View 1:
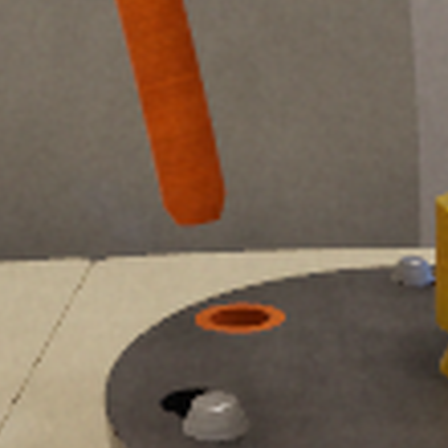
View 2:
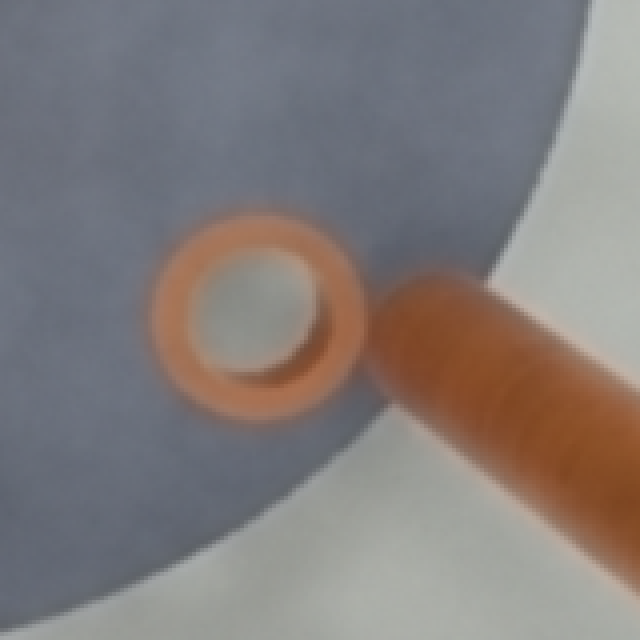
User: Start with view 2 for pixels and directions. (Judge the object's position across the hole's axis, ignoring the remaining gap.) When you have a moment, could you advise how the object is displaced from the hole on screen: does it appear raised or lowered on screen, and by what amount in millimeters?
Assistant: Raised, 3.0 mm
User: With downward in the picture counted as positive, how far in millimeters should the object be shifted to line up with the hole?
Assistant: +3.0 mm
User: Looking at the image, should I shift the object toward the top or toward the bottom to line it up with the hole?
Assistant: Shift it toward the bottom of the image.
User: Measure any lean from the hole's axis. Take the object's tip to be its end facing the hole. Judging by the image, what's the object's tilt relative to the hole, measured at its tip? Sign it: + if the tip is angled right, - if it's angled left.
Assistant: -5°
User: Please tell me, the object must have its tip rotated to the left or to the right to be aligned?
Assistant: To the right.
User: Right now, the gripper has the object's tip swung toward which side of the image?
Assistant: Left
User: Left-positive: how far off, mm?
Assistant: -8.0 mm
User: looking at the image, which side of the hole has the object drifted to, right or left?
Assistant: right
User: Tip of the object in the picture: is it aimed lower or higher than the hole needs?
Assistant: higher
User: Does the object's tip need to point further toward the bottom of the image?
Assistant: Yes
